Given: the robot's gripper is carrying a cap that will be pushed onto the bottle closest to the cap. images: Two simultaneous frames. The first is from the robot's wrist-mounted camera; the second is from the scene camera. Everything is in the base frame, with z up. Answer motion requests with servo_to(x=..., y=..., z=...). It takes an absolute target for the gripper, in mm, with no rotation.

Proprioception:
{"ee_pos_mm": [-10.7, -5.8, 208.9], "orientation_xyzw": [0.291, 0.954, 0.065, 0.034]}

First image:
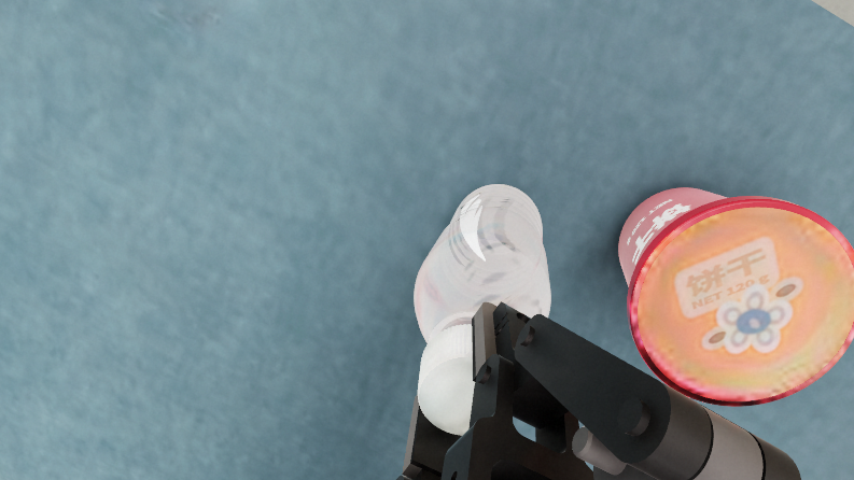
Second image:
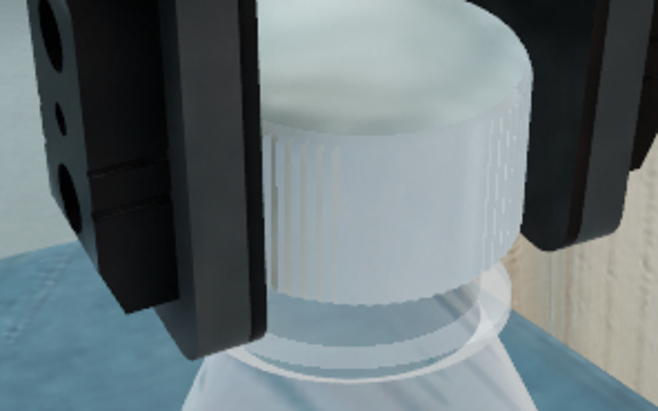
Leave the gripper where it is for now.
servo_to(x=-10.7, y=-5.8, z=208.9)
